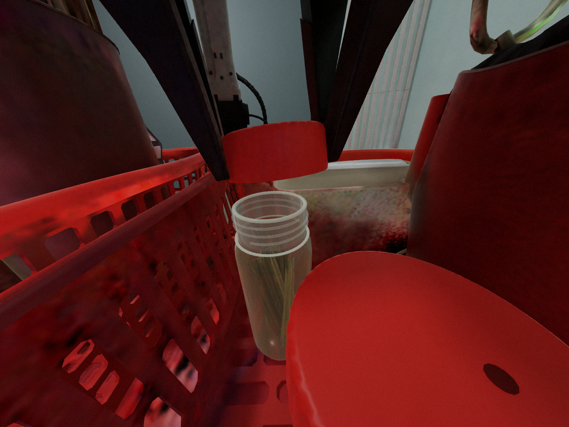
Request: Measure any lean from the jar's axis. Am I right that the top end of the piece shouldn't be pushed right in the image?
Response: No
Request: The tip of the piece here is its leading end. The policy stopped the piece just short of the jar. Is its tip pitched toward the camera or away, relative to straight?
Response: Its tip is pitched toward the camera.
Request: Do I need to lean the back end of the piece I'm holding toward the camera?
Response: Yes.
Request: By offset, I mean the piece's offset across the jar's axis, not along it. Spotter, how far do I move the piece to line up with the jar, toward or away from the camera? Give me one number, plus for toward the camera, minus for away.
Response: +3 mm
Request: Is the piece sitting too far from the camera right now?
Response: Yes
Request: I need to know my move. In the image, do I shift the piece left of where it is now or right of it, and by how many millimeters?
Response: Left of it, 5 mm
